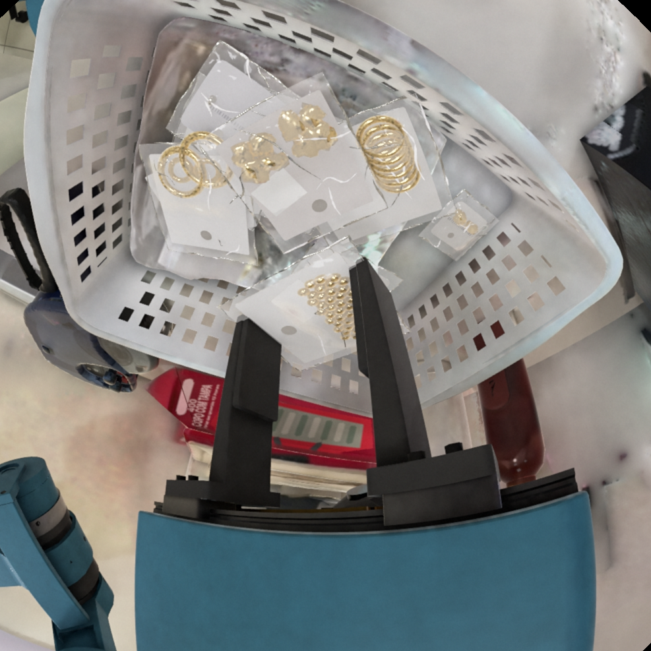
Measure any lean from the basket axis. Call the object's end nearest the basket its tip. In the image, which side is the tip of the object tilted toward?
Left
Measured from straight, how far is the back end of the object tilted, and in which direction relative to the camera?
2°, toward the camera
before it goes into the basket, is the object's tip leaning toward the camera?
no
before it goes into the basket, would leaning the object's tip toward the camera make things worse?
no
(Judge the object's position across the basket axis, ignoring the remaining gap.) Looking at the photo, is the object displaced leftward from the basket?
No
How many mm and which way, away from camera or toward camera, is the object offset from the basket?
9.4 mm away from the camera.
